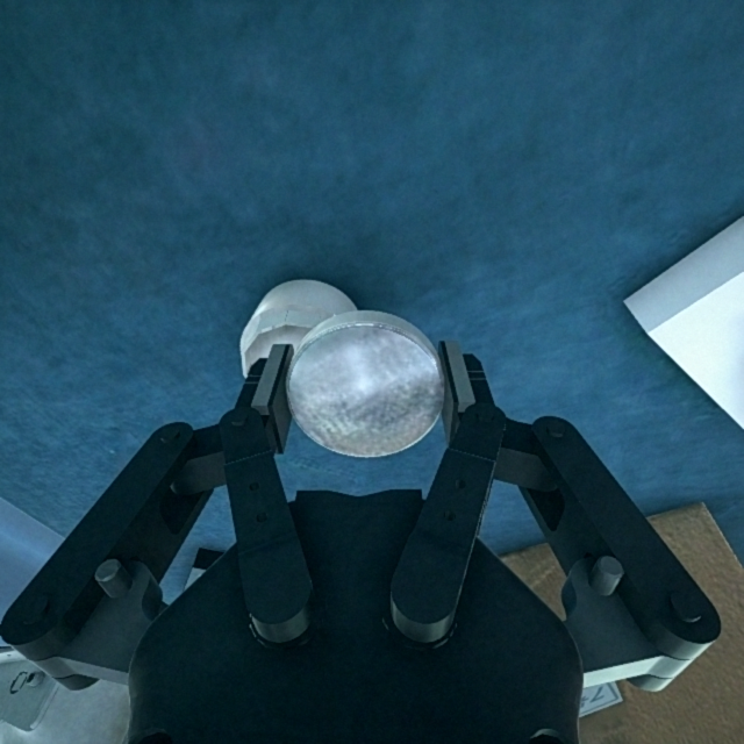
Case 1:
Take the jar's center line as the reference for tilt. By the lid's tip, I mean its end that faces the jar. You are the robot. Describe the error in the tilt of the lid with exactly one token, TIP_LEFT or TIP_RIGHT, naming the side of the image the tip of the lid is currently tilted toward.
TIP_RIGHT
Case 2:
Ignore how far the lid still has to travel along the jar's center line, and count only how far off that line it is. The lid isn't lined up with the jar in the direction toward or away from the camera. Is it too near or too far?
Too near
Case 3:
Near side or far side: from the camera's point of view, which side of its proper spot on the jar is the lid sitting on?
Near side
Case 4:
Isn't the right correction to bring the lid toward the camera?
No
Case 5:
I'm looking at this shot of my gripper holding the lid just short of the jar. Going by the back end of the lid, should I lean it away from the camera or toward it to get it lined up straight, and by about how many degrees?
Away from the camera, 12°
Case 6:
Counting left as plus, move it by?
26 mm
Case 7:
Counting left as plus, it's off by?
-26 mm
